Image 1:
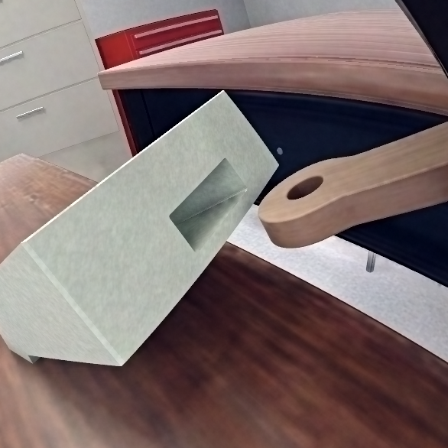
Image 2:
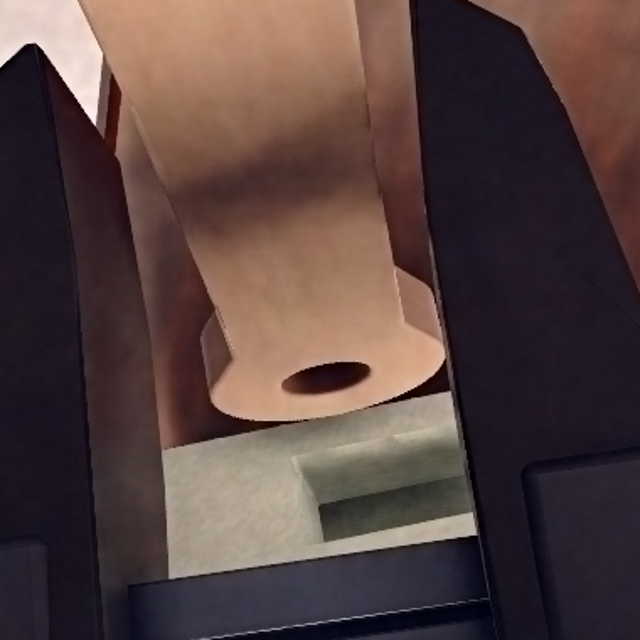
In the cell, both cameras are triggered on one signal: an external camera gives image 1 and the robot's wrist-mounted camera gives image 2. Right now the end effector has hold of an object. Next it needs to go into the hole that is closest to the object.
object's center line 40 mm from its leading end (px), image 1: x=423, y=166

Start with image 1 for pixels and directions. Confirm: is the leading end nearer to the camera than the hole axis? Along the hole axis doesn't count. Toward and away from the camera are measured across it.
no
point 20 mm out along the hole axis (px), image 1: x=277, y=166
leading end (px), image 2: x=333, y=385

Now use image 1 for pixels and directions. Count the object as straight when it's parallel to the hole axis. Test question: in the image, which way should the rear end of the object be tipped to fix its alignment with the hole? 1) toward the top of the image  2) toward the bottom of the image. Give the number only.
1

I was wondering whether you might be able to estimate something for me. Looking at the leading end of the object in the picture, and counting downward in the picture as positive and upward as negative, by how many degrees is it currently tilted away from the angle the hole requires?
-6°

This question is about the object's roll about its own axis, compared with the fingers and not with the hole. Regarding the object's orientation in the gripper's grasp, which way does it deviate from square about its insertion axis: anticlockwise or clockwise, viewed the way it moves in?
Anticlockwise

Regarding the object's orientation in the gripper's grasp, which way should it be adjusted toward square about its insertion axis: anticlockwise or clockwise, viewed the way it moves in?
Clockwise

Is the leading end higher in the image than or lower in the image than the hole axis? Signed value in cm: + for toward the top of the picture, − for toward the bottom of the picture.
-0.81

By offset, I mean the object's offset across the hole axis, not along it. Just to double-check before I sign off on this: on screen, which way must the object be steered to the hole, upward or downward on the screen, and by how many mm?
Upward, 8.1 mm

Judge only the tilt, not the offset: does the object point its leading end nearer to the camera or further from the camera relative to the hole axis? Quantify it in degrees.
nearer, 2°
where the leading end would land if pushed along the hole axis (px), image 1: x=250, y=220
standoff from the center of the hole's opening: 0.56 cm
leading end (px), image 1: x=267, y=213
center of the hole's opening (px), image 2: x=420, y=475
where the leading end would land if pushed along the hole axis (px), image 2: x=337, y=395
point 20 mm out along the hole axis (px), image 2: x=415, y=445
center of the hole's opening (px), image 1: x=213, y=200

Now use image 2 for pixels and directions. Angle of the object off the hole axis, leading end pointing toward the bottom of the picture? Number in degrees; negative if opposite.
6

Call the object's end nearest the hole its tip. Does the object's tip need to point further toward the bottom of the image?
No
